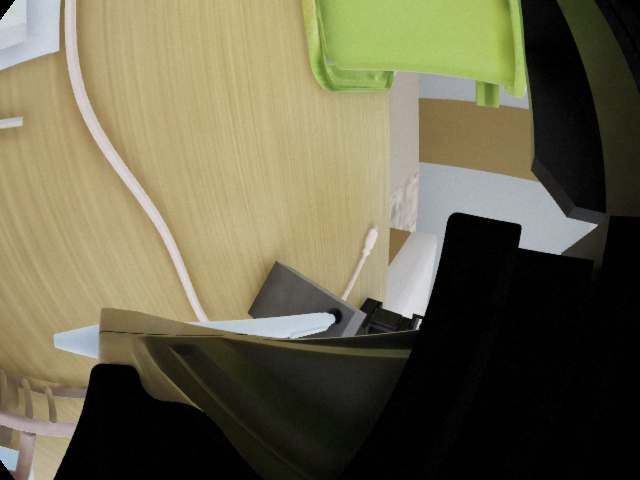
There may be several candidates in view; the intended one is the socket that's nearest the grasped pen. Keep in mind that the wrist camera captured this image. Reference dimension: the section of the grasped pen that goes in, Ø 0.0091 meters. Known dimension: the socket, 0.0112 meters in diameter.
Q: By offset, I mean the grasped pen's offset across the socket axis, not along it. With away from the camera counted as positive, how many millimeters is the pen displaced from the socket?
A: 1.2 mm
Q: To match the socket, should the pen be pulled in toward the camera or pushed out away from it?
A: Pulled in
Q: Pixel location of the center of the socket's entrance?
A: (333, 316)
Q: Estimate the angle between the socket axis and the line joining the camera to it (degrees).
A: 25
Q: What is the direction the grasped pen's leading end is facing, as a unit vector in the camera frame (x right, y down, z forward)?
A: [0.44, 0.19, 0.88]
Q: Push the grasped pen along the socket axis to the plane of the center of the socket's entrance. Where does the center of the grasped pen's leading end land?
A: (331, 319)
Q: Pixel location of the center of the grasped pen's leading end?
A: (330, 318)
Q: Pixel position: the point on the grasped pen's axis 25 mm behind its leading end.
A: (312, 322)
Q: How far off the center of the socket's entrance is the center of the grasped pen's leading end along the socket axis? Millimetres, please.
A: 1.5 mm
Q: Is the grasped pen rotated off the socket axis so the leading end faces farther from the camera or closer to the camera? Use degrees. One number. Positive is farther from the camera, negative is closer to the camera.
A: 2
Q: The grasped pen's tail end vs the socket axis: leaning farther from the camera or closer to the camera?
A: closer
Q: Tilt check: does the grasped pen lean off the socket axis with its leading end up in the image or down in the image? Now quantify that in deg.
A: 7° up
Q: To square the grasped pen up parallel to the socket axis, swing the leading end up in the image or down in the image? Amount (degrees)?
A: 7° down
